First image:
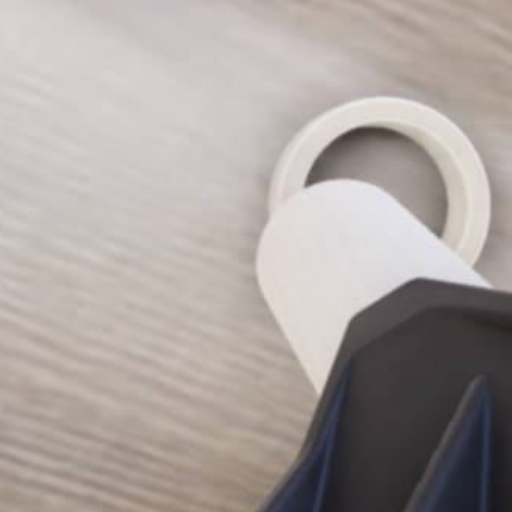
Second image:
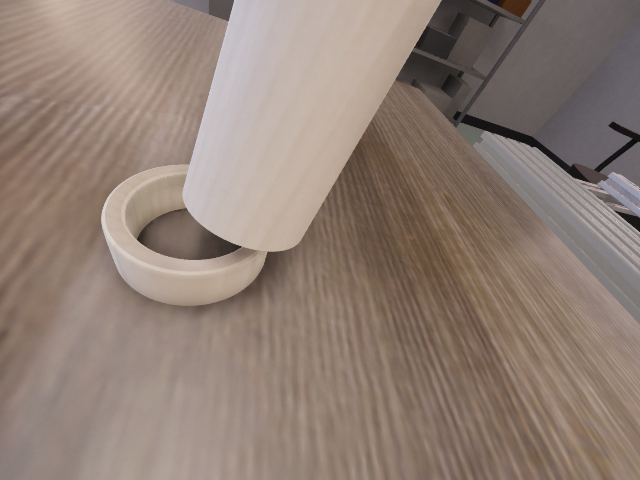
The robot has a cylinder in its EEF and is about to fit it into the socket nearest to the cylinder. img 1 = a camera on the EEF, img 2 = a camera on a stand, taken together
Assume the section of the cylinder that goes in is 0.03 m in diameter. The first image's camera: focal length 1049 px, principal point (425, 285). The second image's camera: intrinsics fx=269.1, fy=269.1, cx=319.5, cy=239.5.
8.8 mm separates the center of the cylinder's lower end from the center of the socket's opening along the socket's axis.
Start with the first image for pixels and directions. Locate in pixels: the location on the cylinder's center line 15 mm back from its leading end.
(360, 287)
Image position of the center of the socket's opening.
(387, 206)
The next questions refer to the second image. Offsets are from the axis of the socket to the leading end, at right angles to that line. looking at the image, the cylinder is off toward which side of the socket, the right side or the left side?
the right side
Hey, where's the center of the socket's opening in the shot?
(197, 209)
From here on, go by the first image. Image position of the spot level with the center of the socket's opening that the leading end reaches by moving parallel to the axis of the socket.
(330, 256)
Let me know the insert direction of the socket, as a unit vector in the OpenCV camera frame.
[-0.25, -0.09, 0.96]
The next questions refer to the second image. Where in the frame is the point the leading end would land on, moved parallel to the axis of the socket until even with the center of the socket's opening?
(244, 233)
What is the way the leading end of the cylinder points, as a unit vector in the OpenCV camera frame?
[-0.47, 0.74, 0.48]
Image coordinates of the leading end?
(248, 209)
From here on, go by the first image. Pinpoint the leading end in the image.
(338, 259)
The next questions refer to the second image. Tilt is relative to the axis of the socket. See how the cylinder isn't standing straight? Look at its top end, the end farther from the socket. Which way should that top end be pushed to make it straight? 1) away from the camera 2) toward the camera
2
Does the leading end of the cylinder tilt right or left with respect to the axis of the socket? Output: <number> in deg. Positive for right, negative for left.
-13
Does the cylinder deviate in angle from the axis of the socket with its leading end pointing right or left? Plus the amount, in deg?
Left, 13 degrees
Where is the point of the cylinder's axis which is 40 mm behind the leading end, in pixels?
(326, 30)
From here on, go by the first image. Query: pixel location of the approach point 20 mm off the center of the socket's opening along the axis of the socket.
(412, 209)
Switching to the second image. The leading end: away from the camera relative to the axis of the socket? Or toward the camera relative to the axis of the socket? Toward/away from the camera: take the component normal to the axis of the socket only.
Toward
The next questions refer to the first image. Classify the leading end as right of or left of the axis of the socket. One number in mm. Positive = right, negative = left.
-11
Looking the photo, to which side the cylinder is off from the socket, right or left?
Left
